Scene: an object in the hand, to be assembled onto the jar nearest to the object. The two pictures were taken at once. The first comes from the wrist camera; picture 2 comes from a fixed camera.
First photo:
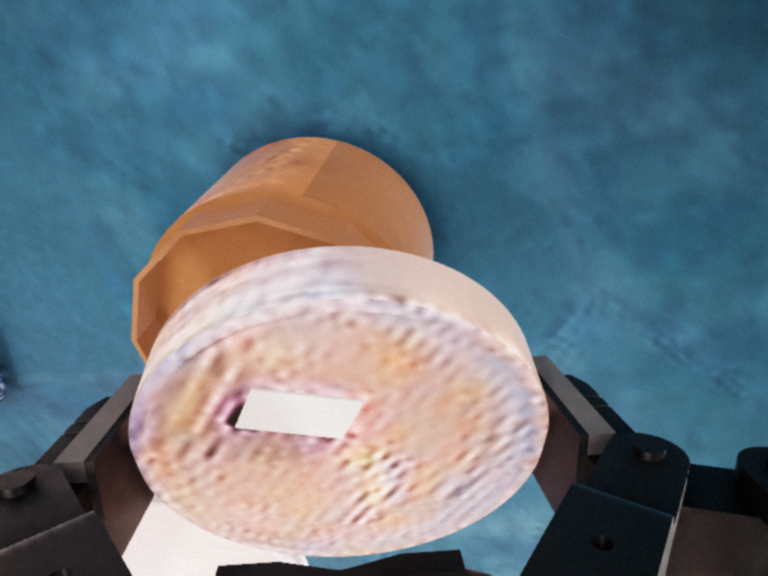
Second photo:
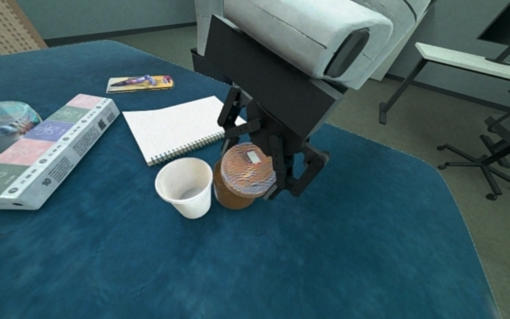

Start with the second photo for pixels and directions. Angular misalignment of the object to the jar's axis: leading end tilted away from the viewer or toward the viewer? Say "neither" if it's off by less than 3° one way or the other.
away
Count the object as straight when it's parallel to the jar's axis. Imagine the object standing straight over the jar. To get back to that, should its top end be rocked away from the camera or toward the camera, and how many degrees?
Away from the camera, 12 degrees.
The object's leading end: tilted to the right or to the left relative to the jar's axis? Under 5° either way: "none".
none
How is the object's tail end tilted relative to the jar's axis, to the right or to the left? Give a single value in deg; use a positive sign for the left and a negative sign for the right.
-3
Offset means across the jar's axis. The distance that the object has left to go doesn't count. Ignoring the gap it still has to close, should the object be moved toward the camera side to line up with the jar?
No
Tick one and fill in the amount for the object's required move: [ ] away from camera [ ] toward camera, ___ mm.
Away from camera, 12.6 mm
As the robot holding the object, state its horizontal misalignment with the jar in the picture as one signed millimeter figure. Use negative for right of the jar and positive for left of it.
-18.8 mm
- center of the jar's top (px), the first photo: (272, 352)
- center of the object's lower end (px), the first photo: (344, 400)
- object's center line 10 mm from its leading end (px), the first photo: (344, 437)
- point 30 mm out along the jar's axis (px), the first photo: (231, 438)
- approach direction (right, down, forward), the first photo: [0.11, -0.51, 0.85]
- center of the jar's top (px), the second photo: (237, 170)
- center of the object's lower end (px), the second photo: (249, 170)
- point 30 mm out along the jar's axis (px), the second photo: (237, 158)
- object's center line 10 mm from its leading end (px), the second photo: (250, 167)
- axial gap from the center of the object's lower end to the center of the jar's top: 18.9 mm
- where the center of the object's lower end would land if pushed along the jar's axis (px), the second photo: (248, 177)
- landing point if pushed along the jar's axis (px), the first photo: (357, 349)
